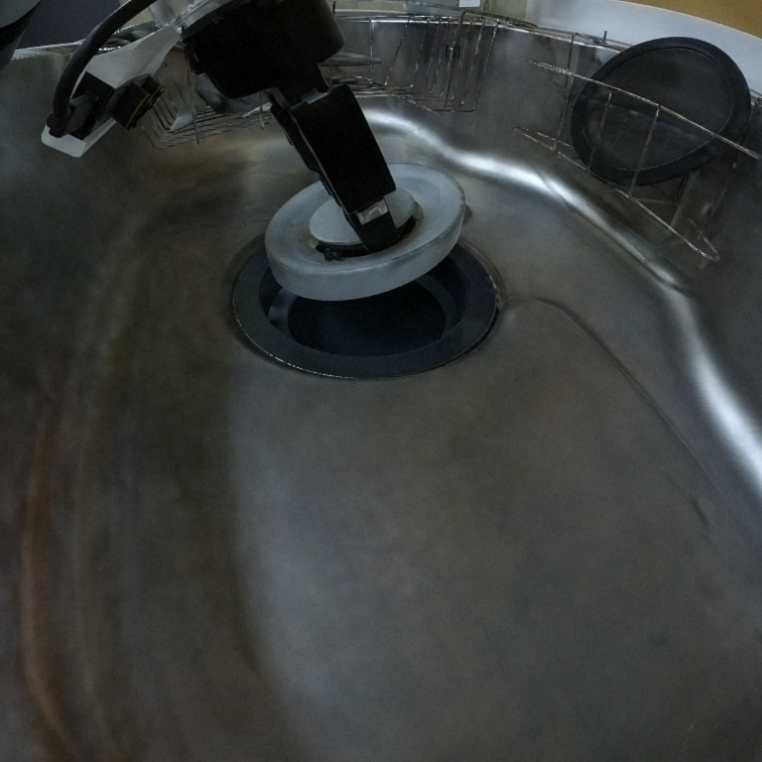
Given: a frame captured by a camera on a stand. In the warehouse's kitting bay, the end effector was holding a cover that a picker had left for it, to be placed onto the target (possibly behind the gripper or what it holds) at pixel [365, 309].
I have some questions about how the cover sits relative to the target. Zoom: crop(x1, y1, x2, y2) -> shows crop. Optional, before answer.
crop(150, 110, 550, 510)
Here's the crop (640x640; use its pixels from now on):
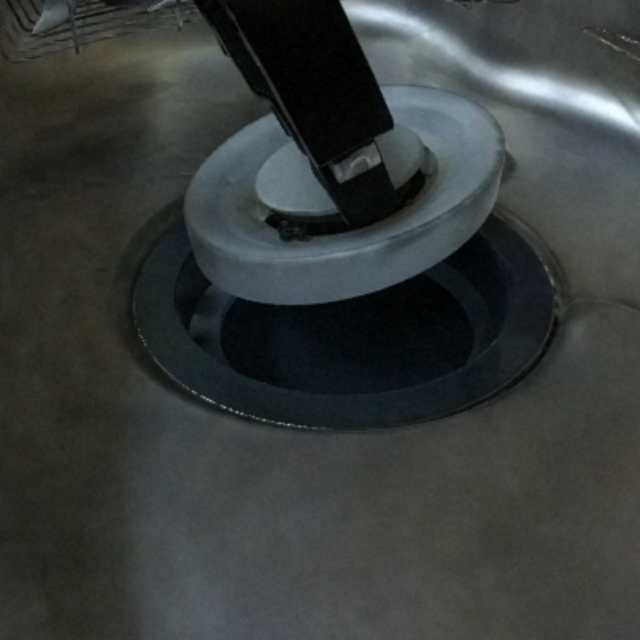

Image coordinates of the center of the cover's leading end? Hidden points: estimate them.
(340, 191)

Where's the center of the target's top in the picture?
(345, 318)

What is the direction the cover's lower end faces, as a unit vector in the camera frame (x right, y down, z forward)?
[0.21, 0.54, 0.81]

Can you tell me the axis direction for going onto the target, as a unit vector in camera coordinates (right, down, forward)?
[-0.04, 0.64, 0.77]

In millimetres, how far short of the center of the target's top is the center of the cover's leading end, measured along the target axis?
52 mm

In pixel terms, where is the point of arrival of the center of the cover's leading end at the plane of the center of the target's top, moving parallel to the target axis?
(339, 282)

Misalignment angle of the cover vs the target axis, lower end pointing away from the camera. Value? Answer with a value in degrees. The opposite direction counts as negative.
6

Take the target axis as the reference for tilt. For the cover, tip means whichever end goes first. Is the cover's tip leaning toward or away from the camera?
It's leaning away from the camera.

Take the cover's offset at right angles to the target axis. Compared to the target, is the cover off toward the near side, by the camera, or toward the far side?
Toward the far side, 29 mm.

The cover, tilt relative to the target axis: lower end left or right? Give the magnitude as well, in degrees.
right, 14 deg

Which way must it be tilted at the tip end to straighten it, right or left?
left

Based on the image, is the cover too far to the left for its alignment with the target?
Yes

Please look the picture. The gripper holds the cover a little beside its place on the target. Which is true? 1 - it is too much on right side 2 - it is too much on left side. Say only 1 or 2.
2
